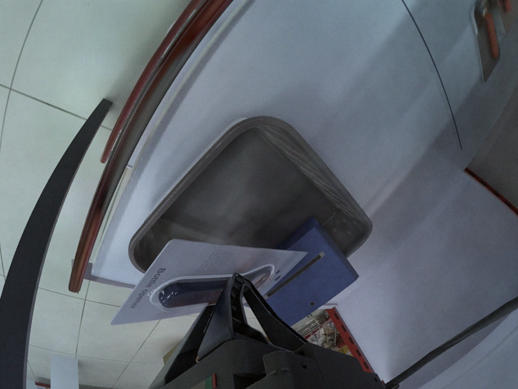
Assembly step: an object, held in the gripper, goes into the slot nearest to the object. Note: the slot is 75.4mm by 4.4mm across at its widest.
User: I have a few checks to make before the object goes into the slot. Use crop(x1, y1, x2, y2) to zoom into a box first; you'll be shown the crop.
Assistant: crop(90, 79, 400, 389)
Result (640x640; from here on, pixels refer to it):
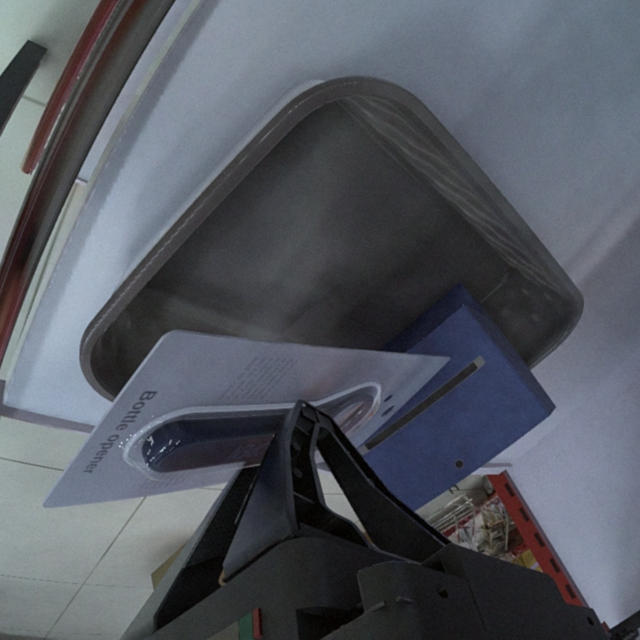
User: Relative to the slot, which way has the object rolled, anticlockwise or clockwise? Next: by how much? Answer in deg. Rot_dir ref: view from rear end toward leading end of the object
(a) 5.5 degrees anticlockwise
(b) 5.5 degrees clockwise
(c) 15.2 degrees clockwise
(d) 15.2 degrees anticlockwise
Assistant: a
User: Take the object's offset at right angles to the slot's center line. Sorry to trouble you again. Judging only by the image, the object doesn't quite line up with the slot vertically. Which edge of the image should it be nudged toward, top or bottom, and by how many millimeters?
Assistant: Bottom, 2.0 mm
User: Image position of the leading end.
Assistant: (397, 409)
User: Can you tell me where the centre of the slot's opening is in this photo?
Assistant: (419, 408)
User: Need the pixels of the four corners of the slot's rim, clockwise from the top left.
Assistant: (364, 444), (473, 361), (478, 368), (368, 451)
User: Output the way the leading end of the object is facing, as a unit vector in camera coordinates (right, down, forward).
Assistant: [0.49, 0.22, 0.84]
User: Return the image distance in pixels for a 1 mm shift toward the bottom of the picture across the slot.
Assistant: 1.9
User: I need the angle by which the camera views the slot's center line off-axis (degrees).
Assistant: 18.0
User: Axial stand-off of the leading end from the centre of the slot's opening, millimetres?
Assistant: 32.0 mm
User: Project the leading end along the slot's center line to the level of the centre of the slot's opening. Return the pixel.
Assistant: (418, 405)
